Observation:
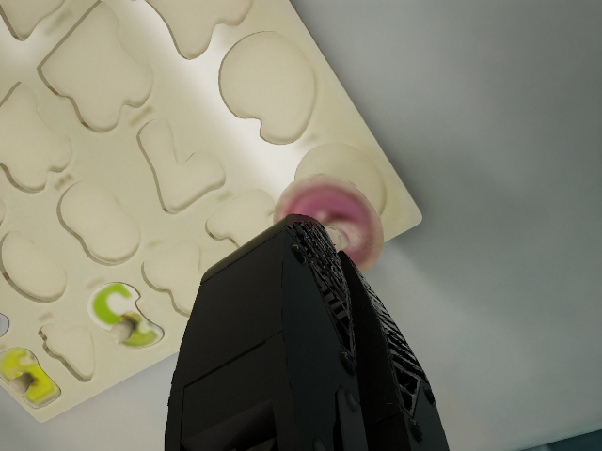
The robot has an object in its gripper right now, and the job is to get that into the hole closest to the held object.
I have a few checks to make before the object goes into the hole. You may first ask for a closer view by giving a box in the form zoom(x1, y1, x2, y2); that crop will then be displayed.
zoom(230, 80, 470, 320)
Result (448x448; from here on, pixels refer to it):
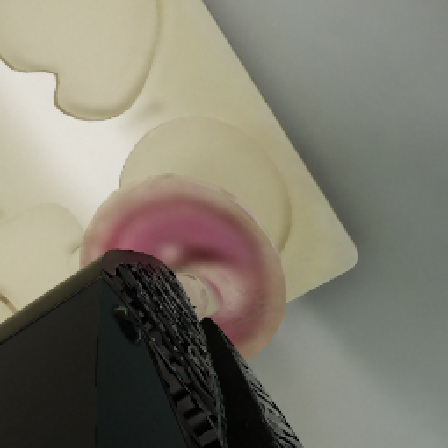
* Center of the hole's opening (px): [204, 207]
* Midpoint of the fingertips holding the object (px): [169, 305]
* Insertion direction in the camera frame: [0.17, -0.37, 0.92]
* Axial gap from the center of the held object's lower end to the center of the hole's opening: 35 mm
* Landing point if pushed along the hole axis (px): [200, 220]
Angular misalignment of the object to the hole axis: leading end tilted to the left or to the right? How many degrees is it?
Left, 2°
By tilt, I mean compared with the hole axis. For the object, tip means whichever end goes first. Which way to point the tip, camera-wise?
Away from the camera.
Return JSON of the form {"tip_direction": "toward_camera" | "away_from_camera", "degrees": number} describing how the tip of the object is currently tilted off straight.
{"tip_direction": "toward_camera", "degrees": 4}
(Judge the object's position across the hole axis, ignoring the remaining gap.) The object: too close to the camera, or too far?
Too far
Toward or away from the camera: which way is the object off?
Away from the camera
